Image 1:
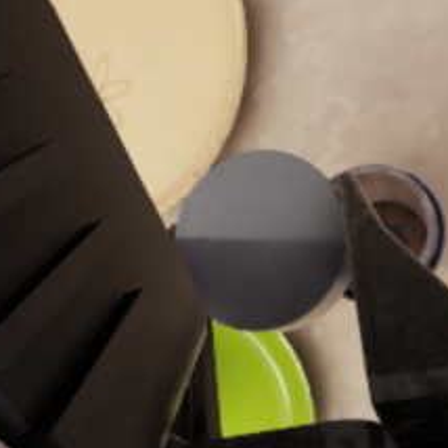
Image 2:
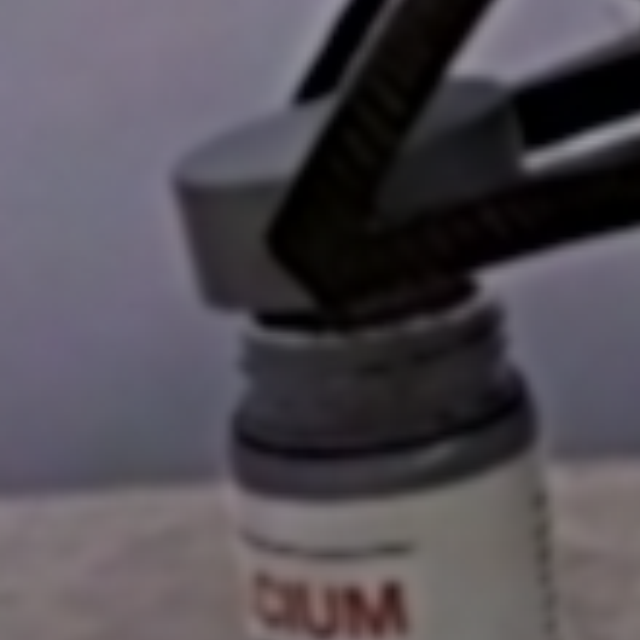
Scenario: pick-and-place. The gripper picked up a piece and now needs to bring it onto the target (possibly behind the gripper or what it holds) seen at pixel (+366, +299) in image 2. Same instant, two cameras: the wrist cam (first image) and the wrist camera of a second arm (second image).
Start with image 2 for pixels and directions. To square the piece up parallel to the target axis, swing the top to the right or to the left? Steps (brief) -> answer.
Lower end at [365, 248]
10 mm back along its center line: [350, 180]
If it were straight, that would be at [358, 178]
The difference has a component of 8.3 px to the left
At about 7.19 px/mm, that's 8.3 / 7.19 = 1.2 mm
Its top leans asin(1.2 / 10) = 7° that way, so its lower end points to the right
So: right
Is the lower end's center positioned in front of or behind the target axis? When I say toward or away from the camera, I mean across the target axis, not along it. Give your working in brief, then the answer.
Lower end at [365, 248], target at [366, 299]
Gap along the axis ≈ 14.7 mm
Pushed straight on, it lands at [377, 348]
Its miss has a component of 49.8 px toward the viewer
Scale that way ≈ 1.84 px/mm
Offset = 49.8 / 1.84 = 27.1 mm
So: in front
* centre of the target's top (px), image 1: [368, 229]
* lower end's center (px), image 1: [275, 249]
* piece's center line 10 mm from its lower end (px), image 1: [264, 243]
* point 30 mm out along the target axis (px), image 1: [359, 219]
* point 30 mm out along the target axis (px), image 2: [346, 107]
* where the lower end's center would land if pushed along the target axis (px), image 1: [287, 251]
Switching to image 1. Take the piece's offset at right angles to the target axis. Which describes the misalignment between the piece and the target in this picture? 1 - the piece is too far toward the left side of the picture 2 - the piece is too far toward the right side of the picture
1
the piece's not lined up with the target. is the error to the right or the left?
to the left
